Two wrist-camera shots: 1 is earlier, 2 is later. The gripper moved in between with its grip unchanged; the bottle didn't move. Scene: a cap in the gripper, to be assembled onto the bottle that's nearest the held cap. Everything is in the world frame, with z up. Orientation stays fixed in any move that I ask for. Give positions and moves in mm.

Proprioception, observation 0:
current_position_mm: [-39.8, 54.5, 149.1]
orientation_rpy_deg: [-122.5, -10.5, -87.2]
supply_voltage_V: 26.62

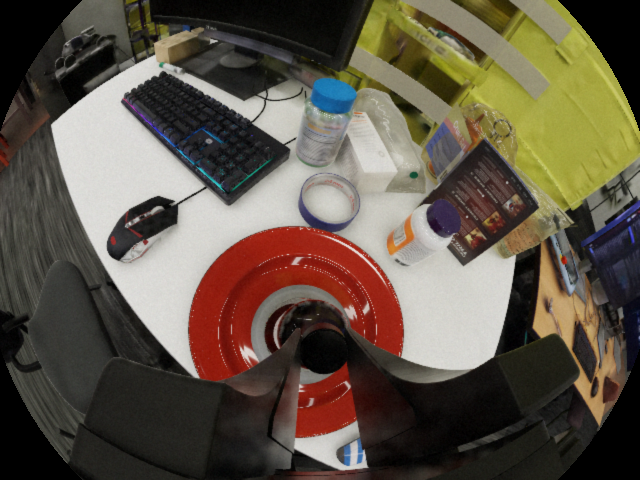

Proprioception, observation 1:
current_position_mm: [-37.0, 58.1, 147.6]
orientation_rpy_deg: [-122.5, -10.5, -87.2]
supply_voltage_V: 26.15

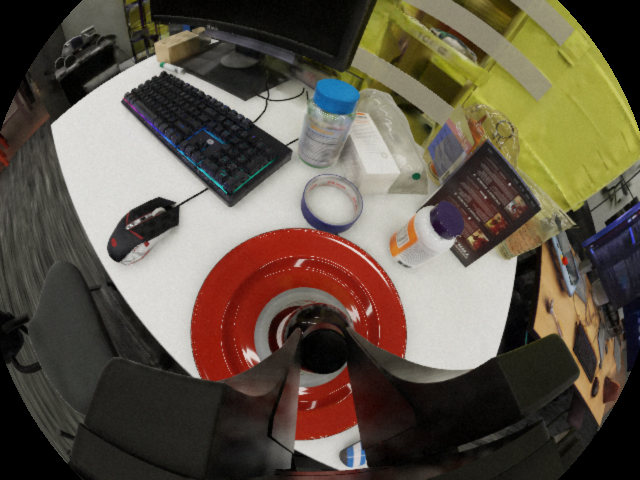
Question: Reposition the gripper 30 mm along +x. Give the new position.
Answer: [-7.0, 58.1, 147.6]
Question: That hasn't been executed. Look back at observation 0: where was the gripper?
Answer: [-39.8, 54.5, 149.1]
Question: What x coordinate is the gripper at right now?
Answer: -37.0 mm
